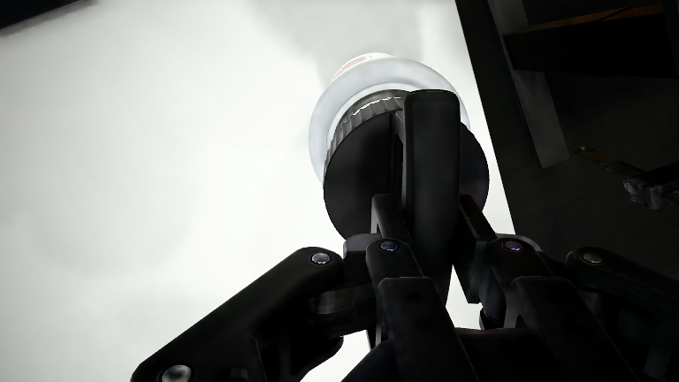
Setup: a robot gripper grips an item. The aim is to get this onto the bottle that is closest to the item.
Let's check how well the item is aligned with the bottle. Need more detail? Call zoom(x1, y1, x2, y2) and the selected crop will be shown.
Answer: zoom(230, 80, 490, 340)
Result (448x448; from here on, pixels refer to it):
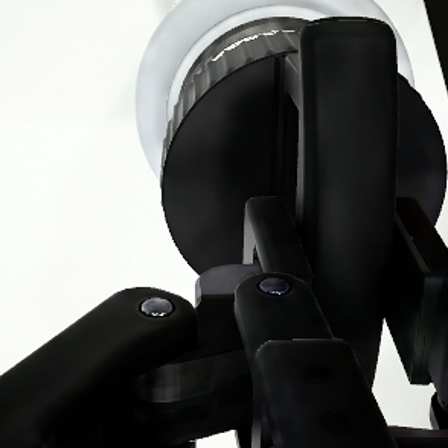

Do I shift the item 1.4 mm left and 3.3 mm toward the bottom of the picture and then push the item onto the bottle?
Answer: No. That move goes the wrong way. Tilt the item's rear end 4° left and 7° toward the top of the picture, pivoting on its leading end. Move the item 1.4 mm left and 3.3 mm toward the top of the picture. Then slide it straight on.
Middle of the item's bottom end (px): [291, 156]
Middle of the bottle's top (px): [282, 131]
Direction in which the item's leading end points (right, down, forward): [-0.03, -0.40, 0.92]
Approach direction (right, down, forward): [0.03, -0.29, 0.96]
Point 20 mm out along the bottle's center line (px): [287, 148]

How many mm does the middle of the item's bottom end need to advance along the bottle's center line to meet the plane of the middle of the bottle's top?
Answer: Hard to tell when looking along the axis: about 6 to 30 mm. A look from the side would help.
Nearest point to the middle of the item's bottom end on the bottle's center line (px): [286, 144]
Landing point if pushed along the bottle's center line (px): [286, 143]
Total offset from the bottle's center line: 3.6 mm
